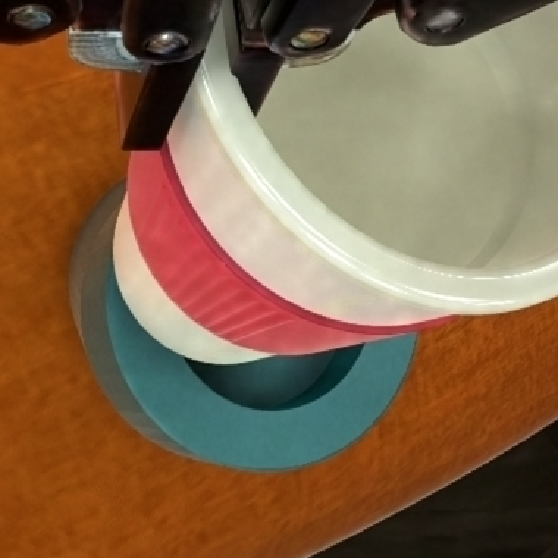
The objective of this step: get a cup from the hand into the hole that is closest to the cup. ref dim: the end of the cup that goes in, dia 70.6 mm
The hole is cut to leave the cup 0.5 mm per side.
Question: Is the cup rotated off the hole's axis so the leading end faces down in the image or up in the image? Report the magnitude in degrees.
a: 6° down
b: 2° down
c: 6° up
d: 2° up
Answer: a
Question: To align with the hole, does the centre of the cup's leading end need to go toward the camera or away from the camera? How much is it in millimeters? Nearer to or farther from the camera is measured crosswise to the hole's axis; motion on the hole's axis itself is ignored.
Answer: away, 15 mm
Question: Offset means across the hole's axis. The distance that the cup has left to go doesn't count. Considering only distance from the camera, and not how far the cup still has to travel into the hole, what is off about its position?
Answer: It is too close to the camera
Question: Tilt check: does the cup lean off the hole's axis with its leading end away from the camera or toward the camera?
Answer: away
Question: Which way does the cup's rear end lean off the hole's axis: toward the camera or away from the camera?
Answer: toward
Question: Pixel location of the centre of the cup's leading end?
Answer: [221, 254]
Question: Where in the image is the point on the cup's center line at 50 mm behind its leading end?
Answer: [266, 210]
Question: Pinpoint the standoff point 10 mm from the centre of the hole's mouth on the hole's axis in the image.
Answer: [285, 295]
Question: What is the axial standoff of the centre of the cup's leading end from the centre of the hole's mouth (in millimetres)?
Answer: 7 mm
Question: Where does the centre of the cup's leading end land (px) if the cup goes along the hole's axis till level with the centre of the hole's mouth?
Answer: [214, 257]
